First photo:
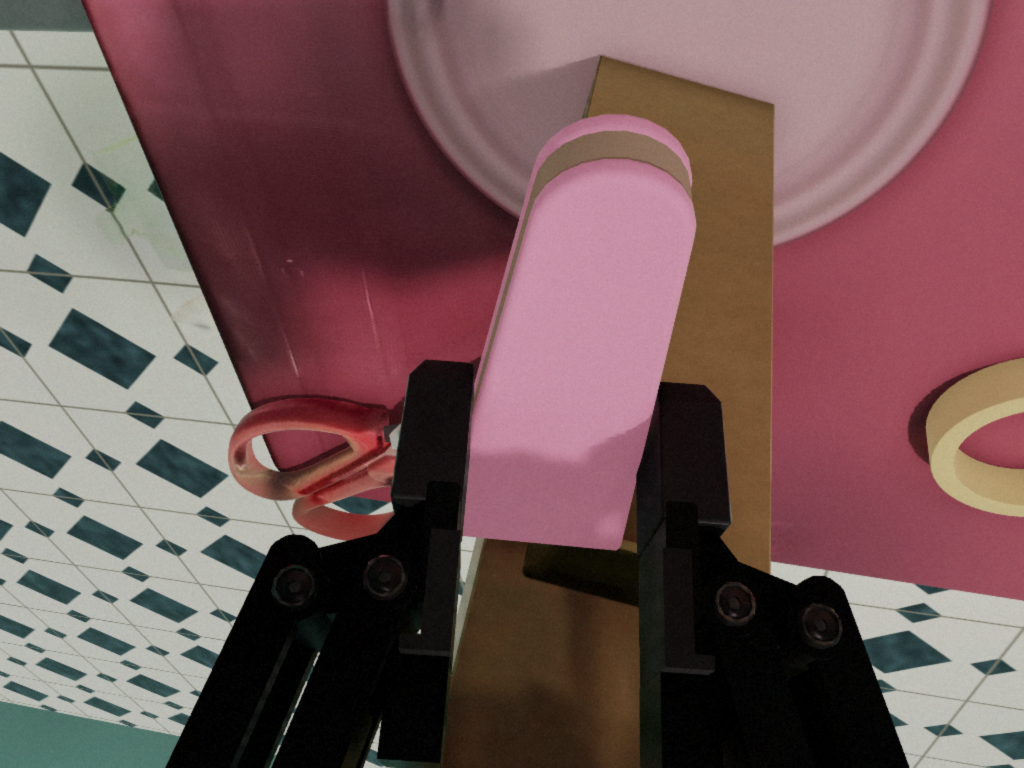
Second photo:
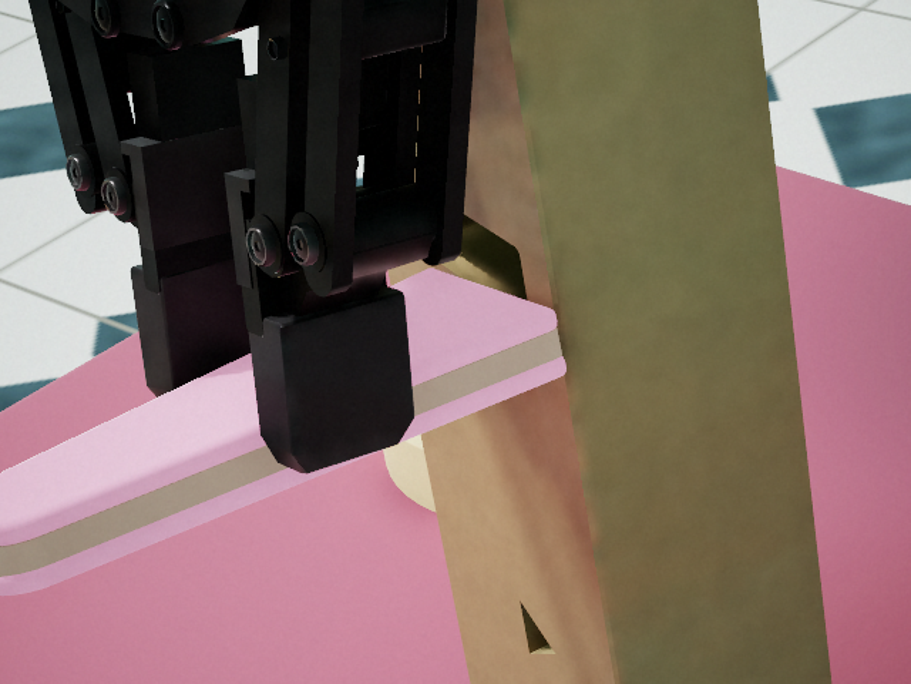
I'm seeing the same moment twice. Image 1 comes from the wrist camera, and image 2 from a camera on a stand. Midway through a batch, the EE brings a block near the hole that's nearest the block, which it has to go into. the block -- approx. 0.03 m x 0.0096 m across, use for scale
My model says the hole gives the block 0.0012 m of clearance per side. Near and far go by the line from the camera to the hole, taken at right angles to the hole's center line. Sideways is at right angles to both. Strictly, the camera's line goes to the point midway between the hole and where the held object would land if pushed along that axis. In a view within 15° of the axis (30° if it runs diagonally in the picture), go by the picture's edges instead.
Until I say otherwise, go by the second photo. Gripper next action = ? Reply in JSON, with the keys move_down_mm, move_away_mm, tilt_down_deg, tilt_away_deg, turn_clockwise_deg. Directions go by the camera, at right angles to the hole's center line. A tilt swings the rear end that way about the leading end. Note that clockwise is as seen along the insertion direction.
{"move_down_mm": -10.8, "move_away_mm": 13.1, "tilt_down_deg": 0, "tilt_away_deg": 5, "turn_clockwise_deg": 8}

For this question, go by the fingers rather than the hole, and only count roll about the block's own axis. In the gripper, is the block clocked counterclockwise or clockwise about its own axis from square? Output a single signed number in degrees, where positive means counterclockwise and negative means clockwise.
-1
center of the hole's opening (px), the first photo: [617, 568]
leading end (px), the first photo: [531, 518]
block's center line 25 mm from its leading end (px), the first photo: [552, 443]
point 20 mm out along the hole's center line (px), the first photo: [652, 513]
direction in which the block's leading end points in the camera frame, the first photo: [-0.11, 0.57, 0.81]
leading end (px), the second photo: [499, 317]
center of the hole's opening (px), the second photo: [464, 247]
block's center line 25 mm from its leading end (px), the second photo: [344, 386]
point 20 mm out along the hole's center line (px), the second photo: [340, 300]
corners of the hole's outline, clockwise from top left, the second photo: [400, 173], [518, 249], [531, 325], [414, 245]
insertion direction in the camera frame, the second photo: [0.85, -0.38, 0.37]
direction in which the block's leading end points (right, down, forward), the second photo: [0.82, -0.36, 0.45]
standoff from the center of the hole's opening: 4.9 mm
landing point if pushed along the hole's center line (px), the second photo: [530, 304]
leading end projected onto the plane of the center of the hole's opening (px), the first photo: [526, 532]

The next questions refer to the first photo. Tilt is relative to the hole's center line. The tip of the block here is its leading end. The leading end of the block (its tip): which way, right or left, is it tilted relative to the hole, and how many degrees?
Right, 3°
